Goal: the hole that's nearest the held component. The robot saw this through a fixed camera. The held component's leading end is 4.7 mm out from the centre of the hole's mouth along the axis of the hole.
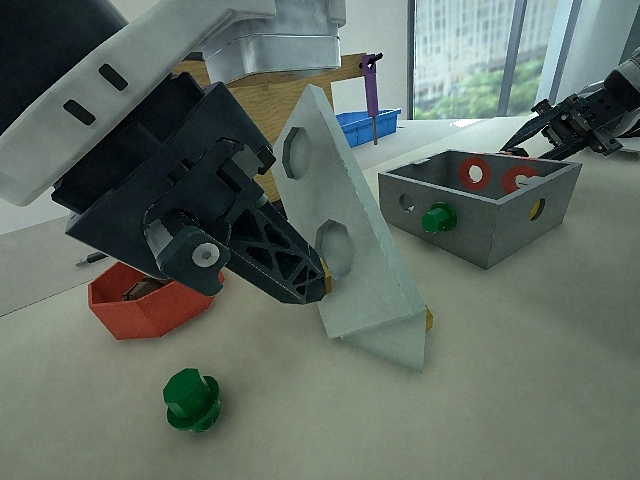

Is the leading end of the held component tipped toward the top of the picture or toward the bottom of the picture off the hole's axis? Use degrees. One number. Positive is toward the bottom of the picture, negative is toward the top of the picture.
-13

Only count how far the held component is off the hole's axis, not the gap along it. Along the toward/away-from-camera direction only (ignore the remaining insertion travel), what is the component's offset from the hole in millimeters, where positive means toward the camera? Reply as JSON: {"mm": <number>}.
{"mm": -12.7}

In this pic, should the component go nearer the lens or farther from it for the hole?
Nearer
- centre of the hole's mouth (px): (332, 249)
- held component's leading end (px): (316, 273)
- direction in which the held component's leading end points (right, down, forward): [0.77, -0.32, 0.55]
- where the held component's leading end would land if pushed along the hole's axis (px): (322, 272)
